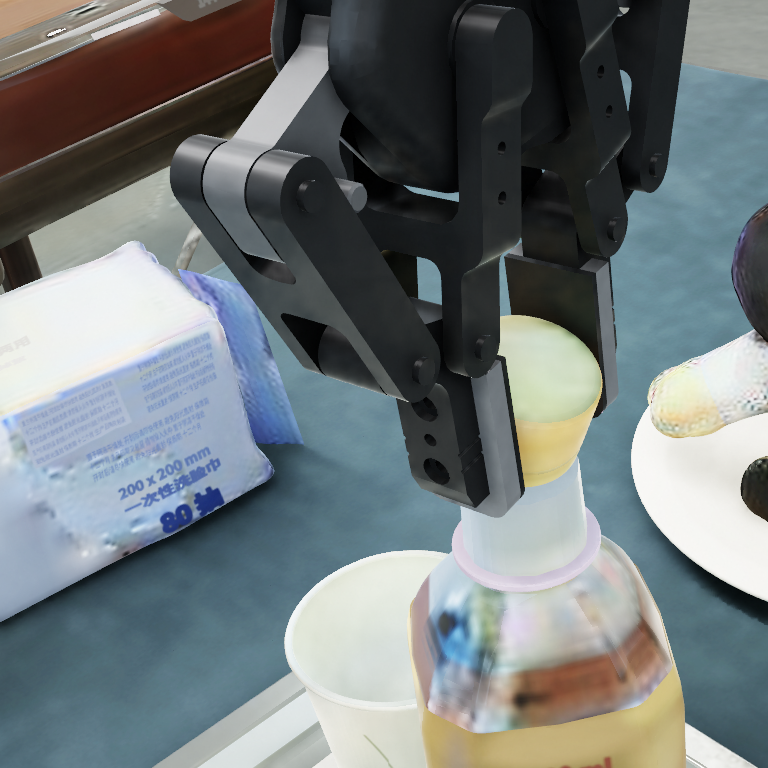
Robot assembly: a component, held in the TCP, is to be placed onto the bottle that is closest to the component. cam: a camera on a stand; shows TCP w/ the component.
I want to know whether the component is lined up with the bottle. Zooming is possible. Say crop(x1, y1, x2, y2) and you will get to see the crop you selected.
crop(380, 300, 660, 580)
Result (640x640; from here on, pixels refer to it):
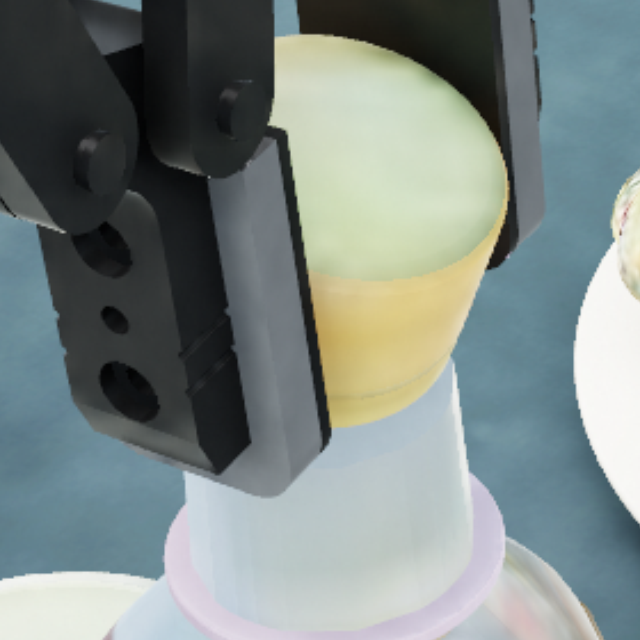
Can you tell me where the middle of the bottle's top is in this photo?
(316, 385)
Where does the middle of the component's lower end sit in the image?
(291, 298)
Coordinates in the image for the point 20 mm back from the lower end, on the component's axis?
(338, 157)
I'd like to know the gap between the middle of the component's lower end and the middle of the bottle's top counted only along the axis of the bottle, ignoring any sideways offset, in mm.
9.4 mm
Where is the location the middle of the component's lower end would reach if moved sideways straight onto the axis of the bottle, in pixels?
(306, 306)
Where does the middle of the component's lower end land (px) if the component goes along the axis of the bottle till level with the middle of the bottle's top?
(301, 376)
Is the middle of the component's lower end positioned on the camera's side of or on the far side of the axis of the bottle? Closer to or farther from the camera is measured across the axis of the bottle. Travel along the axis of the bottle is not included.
Far side
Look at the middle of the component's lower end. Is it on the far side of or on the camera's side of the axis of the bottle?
Far side
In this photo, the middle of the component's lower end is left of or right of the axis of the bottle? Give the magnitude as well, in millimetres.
Left, 1.4 mm
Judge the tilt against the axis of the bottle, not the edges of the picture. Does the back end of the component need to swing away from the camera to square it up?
Yes
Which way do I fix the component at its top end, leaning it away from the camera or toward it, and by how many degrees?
Away from the camera, 16°
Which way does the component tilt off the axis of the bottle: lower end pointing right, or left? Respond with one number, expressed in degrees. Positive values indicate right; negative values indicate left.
-17
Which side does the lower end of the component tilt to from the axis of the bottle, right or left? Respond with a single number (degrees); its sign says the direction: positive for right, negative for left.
-17
